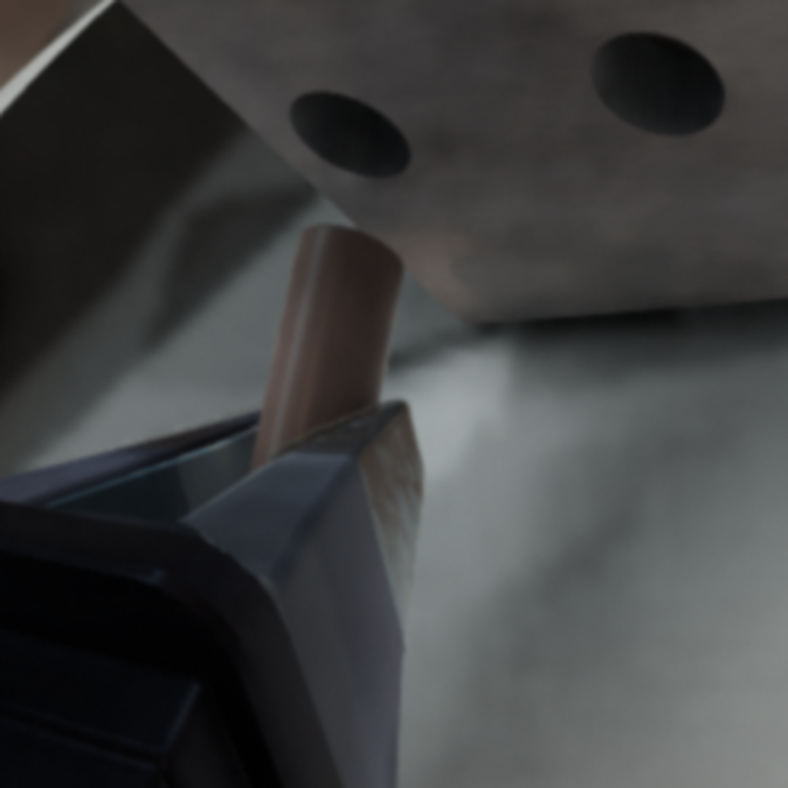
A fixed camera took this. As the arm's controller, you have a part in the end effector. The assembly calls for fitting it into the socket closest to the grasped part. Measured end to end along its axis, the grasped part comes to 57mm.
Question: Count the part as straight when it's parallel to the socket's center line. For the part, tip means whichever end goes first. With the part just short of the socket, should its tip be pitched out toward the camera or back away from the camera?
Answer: Back away from the camera
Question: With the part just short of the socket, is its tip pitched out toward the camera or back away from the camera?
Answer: Out toward the camera
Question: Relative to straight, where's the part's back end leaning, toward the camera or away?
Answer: It's leaning away from the camera.
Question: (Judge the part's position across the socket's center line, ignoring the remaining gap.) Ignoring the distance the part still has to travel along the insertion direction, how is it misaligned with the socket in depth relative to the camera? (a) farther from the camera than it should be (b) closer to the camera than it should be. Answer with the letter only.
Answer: a
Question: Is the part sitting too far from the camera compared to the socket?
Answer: Yes
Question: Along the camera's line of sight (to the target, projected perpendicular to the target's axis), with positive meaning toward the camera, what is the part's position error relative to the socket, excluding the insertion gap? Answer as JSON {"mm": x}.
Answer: {"mm": -10.1}
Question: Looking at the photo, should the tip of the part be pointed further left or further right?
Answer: It should be pointed further right.
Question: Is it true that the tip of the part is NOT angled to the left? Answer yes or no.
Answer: no
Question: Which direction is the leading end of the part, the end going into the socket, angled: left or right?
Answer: left
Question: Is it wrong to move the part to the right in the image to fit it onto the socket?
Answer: Yes
